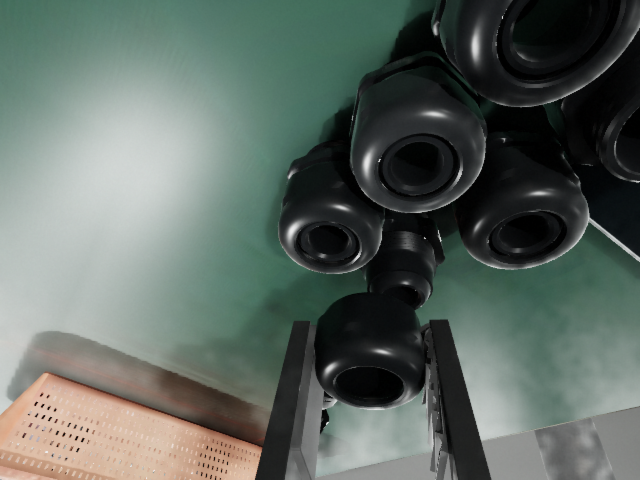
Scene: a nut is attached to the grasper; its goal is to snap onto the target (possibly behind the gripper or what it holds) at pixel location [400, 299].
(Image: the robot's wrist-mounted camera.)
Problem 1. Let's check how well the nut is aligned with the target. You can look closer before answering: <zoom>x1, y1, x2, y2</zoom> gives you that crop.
<zoom>270, 230, 480, 440</zoom>
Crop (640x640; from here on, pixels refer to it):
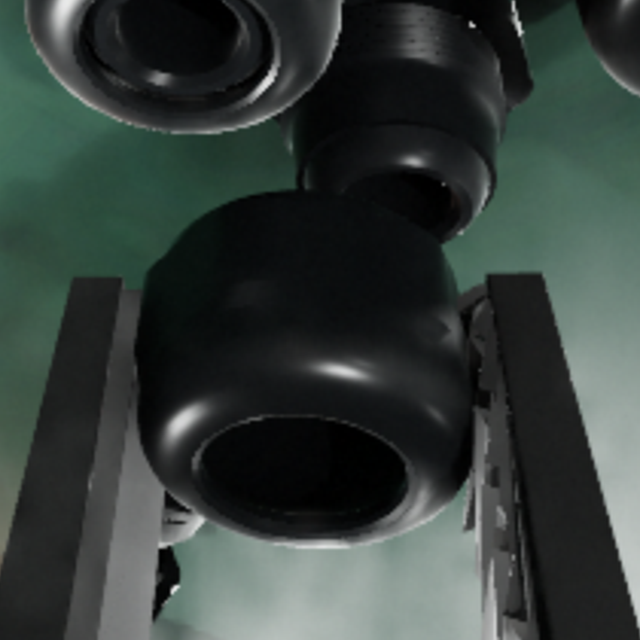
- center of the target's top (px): [396, 210]
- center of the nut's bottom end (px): [304, 291]
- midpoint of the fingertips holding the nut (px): [306, 354]
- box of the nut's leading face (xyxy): [158, 186, 456, 380]
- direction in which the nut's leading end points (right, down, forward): [0.12, -0.60, 0.79]
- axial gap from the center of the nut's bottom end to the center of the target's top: 13.1 mm
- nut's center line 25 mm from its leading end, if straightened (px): [303, 482]
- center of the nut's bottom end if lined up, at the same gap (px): [401, 294]
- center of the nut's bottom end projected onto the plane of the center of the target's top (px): [305, 209]
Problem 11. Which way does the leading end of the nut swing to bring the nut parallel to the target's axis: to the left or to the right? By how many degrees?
0°
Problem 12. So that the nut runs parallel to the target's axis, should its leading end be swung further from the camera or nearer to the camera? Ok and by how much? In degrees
nearer, 7°
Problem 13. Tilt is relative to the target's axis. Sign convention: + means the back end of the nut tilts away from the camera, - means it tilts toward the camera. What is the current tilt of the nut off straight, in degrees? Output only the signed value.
-7
